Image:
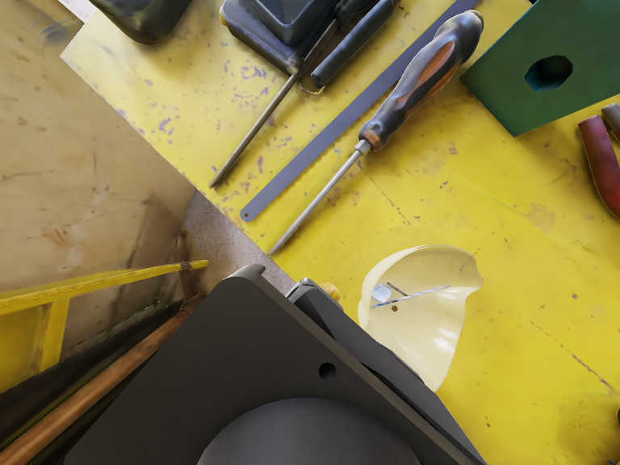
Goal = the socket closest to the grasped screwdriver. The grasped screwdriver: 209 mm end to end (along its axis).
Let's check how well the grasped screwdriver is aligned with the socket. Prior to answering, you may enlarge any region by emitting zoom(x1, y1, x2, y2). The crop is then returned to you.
zoom(250, 40, 620, 410)
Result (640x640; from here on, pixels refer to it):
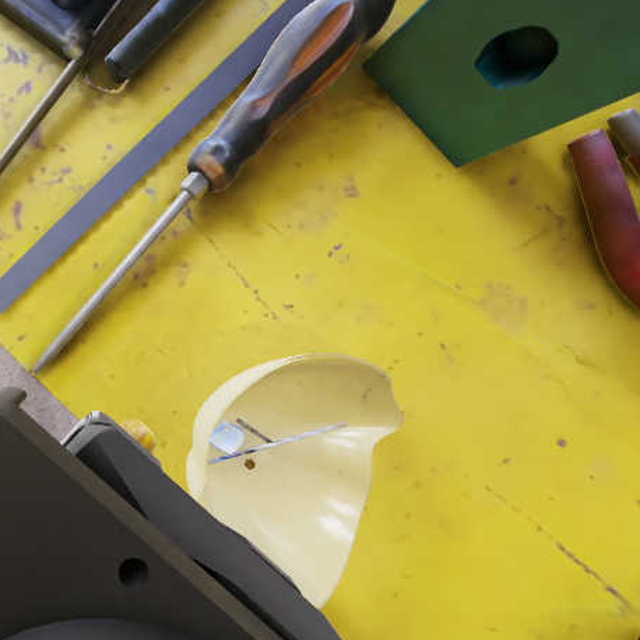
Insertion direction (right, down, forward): [0.71, -0.70, -0.06]
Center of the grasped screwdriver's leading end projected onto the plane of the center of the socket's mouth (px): (524,66)
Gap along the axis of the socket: 207.9 mm

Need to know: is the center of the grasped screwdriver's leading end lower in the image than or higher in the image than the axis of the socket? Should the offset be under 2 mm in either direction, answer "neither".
Lower
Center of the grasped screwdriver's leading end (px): (145,427)
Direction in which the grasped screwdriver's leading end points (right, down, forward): [0.66, -0.75, -0.05]
